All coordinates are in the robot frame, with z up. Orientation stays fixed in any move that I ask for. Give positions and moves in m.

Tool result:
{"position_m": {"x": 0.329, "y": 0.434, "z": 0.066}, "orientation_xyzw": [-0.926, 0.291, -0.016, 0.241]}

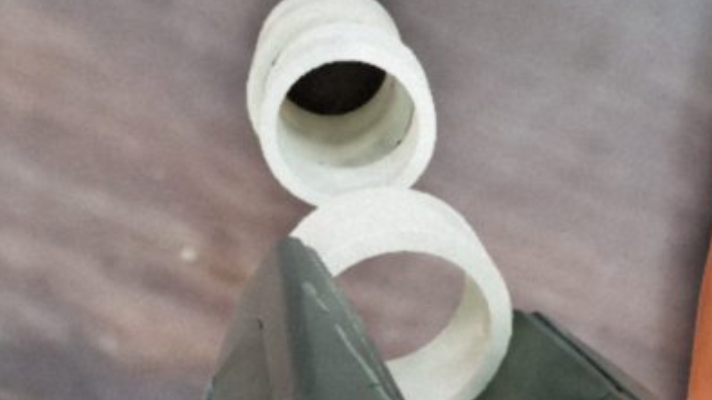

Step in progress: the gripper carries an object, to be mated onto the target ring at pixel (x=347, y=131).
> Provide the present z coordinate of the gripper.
0.066 m
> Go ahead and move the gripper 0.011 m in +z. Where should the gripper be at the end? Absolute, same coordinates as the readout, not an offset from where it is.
{"x": 0.329, "y": 0.434, "z": 0.077}
